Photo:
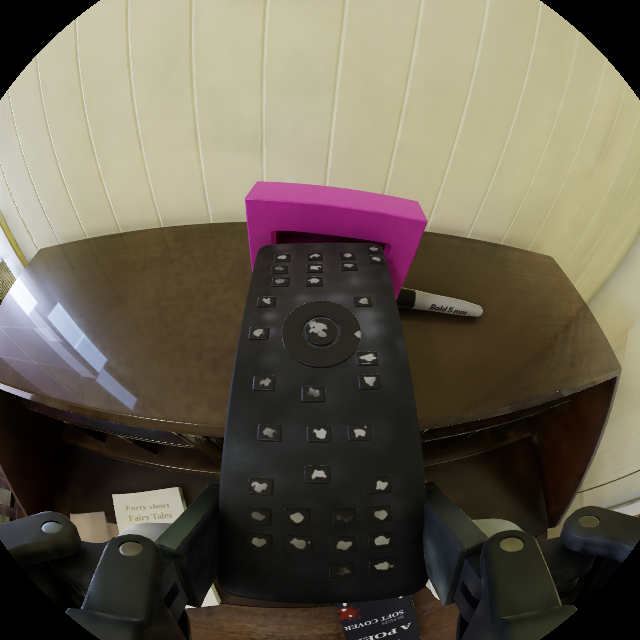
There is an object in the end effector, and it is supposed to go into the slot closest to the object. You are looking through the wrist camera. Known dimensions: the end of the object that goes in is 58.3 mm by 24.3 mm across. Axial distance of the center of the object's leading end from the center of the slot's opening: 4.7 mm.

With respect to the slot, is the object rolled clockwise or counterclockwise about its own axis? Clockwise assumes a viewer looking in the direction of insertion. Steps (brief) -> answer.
Across its leading end, its midline runs from (266, 260) to (375, 259)
Matched to the slot, that would run from (265, 257) to (374, 263)
So it's rolled about 5° counterclockwise
Answer: counterclockwise

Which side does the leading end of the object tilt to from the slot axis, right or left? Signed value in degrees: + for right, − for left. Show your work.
Leading end at (320, 259)
50 mm back along its center line: (321, 349)
If it were straight, that would be at (310, 345)
The difference has a component of 11.9 px right
At about 2.71 px/mm, that's 11.9 / 2.71 = 4.4 mm
Its tail end leans asin(4.4 / 50) = 5° that way, so its leading end points left
Answer: -5

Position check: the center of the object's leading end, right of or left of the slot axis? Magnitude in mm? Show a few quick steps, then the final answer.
Leading end at (320, 259), slot at (329, 255)
Gap along the axis ≈ 4.7 mm
Pushed straight in, it lands at (321, 253)
Its miss has a component of 8.2 px left
Scale that way ≈ 1.99 px/mm
Offset = 8.2 / 1.99 = 4.1 mm
Answer: left, 4.1 mm

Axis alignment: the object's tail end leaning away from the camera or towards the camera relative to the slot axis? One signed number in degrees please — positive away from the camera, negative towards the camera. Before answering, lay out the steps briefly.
If it were straight, the object would be seen about 38° from end-on
It's seen about 41° from end-on
Its tail end leans 41 - 38 = 3° away from the camera, so its leading end points towards the camera
Answer: 3

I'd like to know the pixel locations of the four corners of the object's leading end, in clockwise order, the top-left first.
(262, 243), (378, 242), (372, 275), (269, 276)

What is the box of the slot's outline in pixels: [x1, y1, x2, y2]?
[270, 229, 392, 281]

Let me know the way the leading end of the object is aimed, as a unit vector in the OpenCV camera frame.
[-0.01, -0.81, 0.58]
